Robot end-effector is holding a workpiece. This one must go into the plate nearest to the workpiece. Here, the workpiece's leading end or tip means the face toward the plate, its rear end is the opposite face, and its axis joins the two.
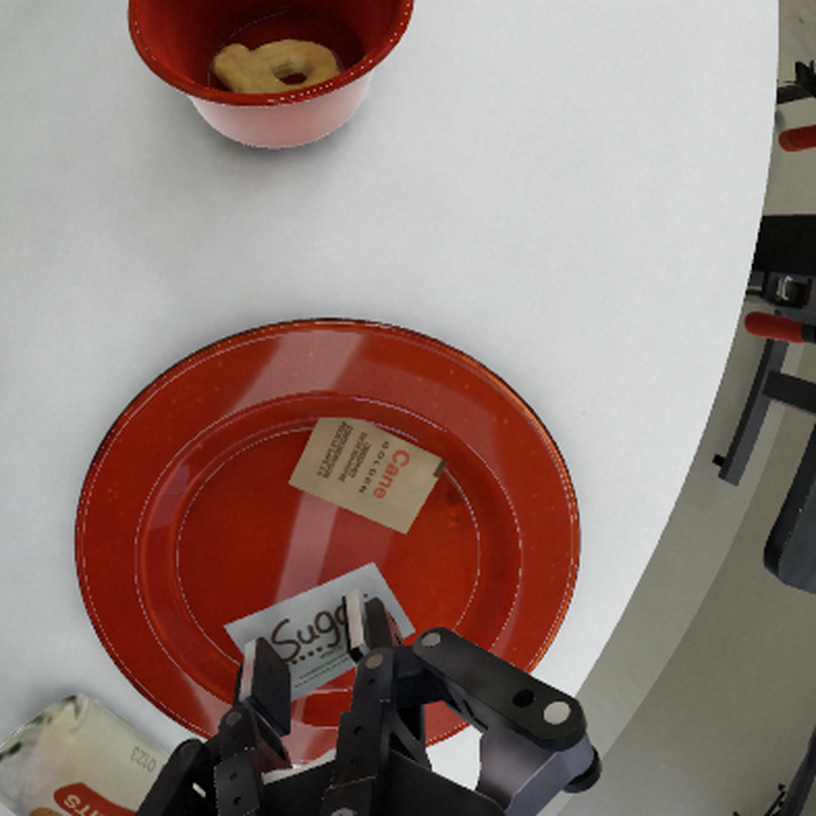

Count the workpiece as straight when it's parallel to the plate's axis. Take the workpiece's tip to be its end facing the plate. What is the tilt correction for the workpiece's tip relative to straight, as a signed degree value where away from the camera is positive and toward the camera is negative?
-8°
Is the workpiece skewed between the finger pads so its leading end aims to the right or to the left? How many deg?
Unclear from this view: probably between 48° left and 18° right. I'd look again from closer, or from another side.
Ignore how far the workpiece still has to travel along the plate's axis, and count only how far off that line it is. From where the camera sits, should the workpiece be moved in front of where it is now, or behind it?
behind
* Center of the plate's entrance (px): (319, 594)
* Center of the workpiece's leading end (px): (320, 635)
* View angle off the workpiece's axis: 29°
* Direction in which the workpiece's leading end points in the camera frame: [0.03, -0.23, 0.97]
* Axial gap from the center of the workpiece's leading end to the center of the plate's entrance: 53.4 mm
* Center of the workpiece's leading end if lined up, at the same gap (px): (321, 665)
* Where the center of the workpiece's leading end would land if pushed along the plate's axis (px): (318, 567)
